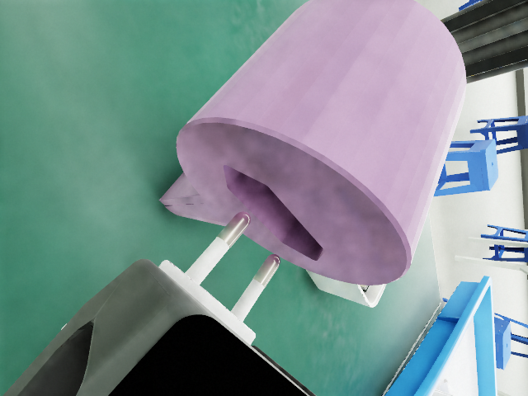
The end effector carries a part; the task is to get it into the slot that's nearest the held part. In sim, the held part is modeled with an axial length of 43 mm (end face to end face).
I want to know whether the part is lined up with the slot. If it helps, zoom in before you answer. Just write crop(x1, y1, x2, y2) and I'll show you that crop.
crop(140, 80, 410, 350)
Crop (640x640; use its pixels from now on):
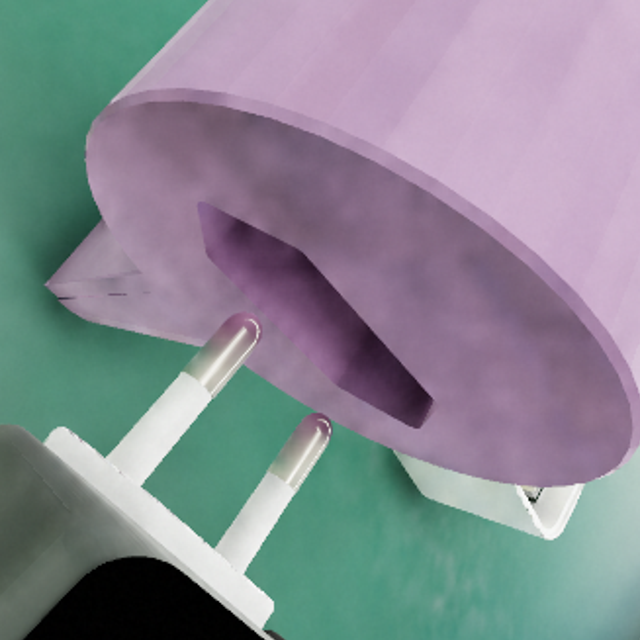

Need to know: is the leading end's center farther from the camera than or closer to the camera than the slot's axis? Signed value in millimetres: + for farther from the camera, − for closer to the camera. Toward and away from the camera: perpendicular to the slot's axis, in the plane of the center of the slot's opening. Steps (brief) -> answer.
Leading end at [292, 370], slot at [322, 330]
Gap along the axis ≈ 2.4 mm
Pushed straight in, it lands at [303, 352]
Its miss has a component of 28.2 px farther from the camera
Scale that way ≈ 3.29 px/mm
Offset = 28.2 / 3.29 = 8.6 mm
=> 8.6

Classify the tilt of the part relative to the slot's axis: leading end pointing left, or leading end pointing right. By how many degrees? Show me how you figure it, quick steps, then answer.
Leading end at [292, 370]
10 mm back along its center line: [236, 446]
If it were straight, that would be at [242, 451]
The difference has a component of 8.0 px left
At about 9.9 px/mm, that's 8.0 / 9.9 = 0.8 mm
Its tail end leans asin(0.8 / 10) = 5° that way, so its leading end points right
=> 5° right

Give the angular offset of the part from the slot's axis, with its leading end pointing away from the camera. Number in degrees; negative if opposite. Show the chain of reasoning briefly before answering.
If it were straight, the part would be seen about 73° from end-on
It's seen about 72° from end-on
Its tail end leans 73 - 72 = 1° closer to the camera, so its leading end points farther from the camera
=> 1
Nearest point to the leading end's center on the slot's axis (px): [309, 350]
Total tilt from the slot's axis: 5°
